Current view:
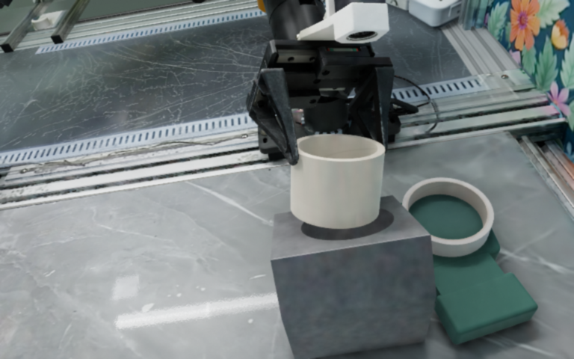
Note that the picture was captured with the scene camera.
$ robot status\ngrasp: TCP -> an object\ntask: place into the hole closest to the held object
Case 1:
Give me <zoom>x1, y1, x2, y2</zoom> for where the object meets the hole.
<zoom>240, 120, 440, 320</zoom>
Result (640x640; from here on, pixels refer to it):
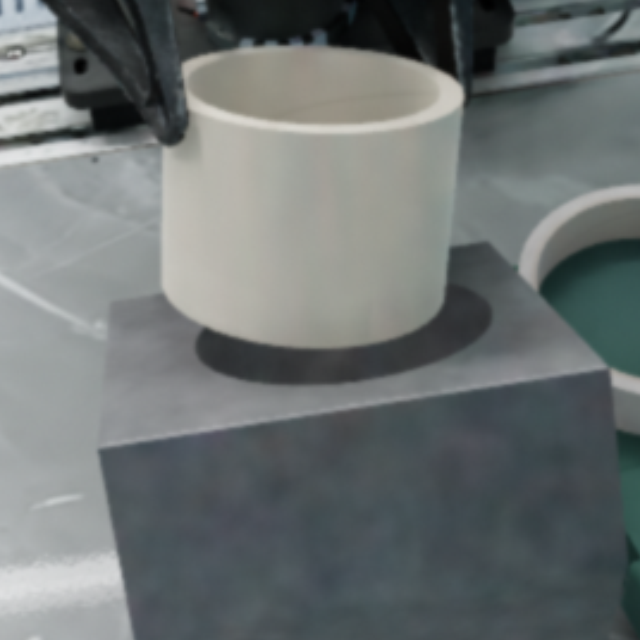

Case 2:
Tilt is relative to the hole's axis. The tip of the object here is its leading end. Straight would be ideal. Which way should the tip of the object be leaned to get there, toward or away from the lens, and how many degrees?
Toward the lens, 8°

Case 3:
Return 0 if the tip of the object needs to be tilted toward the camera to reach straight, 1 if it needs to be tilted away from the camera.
0

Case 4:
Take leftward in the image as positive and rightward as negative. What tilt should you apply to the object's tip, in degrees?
-10°

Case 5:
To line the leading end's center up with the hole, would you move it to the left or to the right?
right

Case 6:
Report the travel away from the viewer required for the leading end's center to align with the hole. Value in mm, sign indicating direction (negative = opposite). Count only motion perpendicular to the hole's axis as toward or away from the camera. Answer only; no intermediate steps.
-8
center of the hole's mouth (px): [340, 325]
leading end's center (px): [301, 281]
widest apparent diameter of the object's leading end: 283 px
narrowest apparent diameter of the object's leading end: 121 px
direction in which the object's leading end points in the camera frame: [-0.01, 0.93, 0.37]
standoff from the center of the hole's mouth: 12 mm
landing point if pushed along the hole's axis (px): [307, 321]
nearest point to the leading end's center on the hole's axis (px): [335, 285]
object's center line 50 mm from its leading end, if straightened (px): [276, 110]
